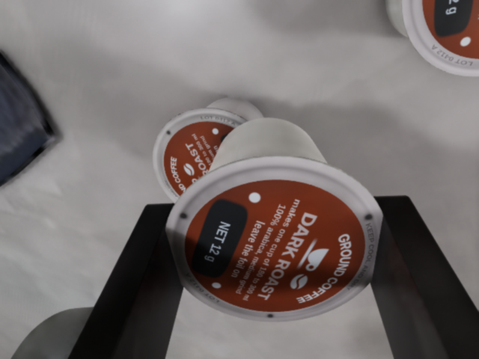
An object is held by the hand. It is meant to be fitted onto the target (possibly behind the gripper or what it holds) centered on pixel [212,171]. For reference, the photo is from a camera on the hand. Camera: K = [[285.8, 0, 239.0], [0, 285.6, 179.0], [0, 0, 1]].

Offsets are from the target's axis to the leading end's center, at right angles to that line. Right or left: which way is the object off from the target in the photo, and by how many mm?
Right, 18.6 mm
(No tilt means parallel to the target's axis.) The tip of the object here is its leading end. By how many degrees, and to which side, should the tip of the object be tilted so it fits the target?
6.5° to the right
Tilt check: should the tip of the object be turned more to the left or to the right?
right
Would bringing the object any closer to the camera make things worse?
Yes
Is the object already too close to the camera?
Yes
